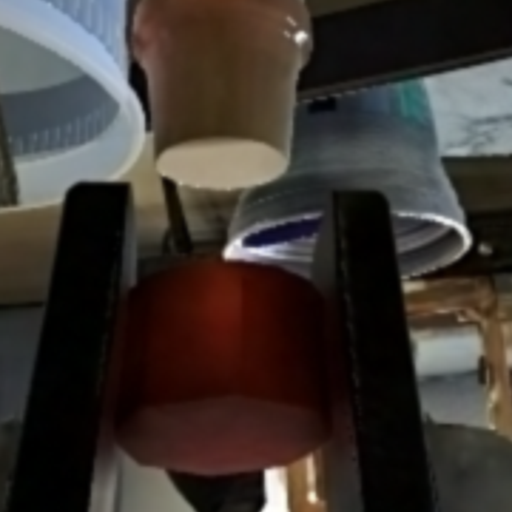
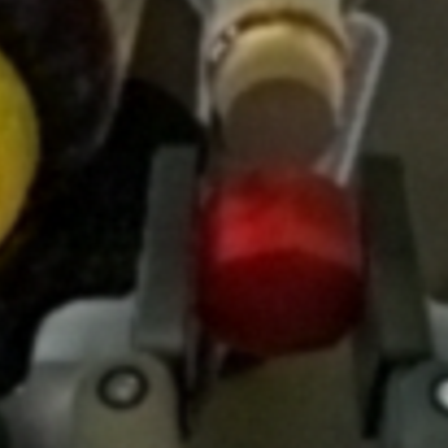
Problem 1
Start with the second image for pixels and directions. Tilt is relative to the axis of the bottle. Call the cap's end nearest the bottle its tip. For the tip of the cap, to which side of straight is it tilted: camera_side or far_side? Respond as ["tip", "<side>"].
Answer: ["tip", "camera_side"]

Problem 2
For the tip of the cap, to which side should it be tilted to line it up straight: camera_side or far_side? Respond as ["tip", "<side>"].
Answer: ["tip", "far_side"]

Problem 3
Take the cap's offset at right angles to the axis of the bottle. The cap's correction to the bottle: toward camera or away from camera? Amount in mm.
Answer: Toward camera, 5 mm.

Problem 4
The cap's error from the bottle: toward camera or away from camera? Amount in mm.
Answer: Away from camera, 5 mm.
